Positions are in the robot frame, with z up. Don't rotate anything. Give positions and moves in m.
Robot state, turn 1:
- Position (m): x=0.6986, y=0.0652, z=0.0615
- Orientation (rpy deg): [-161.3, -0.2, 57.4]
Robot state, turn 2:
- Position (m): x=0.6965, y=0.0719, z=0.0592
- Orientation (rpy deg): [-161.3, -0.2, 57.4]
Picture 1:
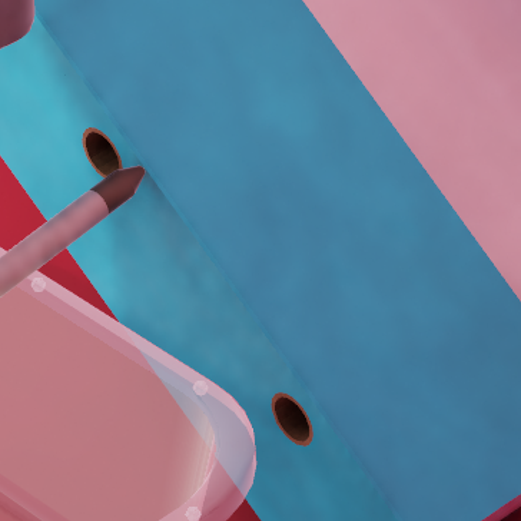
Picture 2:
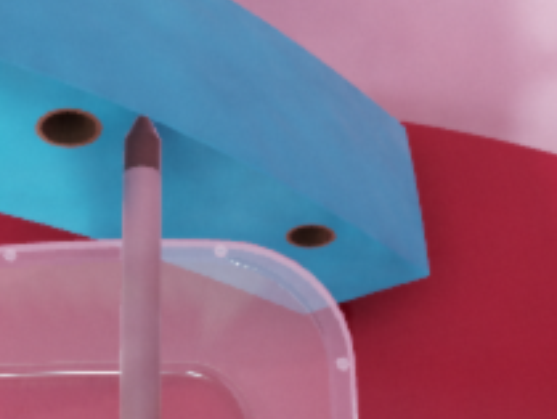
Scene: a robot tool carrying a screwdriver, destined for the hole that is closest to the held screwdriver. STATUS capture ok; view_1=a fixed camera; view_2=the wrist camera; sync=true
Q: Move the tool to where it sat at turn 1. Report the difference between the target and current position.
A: x=0.0021, y=-0.0067, z=0.0023
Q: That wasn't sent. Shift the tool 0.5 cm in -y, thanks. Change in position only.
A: x=0.0000, y=-0.0050, z=0.0000
